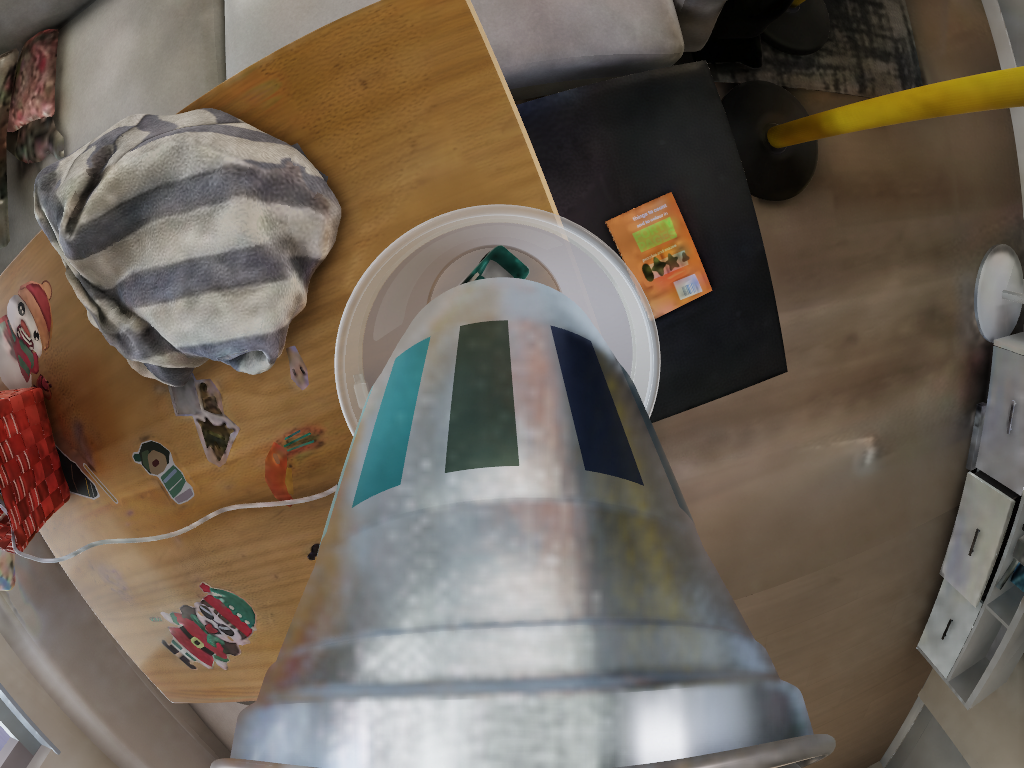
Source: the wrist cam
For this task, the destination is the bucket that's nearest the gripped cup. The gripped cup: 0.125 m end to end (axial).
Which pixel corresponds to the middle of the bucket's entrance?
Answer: (497, 376)
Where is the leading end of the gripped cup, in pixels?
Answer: (499, 368)
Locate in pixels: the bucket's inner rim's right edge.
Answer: (653, 375)
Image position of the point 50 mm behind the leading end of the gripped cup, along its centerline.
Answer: (507, 490)
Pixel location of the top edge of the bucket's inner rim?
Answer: (496, 212)
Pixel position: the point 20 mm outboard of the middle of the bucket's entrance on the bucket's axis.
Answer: (497, 394)
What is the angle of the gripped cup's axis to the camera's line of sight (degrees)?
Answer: 35°
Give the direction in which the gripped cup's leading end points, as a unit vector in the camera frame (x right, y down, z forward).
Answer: [-0.06, -0.60, 0.80]
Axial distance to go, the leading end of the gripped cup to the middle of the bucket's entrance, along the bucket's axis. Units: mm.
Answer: 12.2 mm
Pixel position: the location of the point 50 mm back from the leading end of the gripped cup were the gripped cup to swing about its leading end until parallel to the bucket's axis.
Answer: (501, 427)
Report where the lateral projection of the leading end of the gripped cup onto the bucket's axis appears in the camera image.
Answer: (497, 387)
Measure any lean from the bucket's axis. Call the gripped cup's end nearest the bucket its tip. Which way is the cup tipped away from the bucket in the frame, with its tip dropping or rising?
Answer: rising
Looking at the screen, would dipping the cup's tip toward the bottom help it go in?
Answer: Yes
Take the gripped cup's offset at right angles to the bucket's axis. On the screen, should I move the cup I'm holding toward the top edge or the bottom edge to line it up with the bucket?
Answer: bottom
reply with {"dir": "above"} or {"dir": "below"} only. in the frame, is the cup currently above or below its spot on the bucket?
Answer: {"dir": "above"}
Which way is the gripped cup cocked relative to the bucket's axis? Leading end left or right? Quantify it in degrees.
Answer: left, 1°
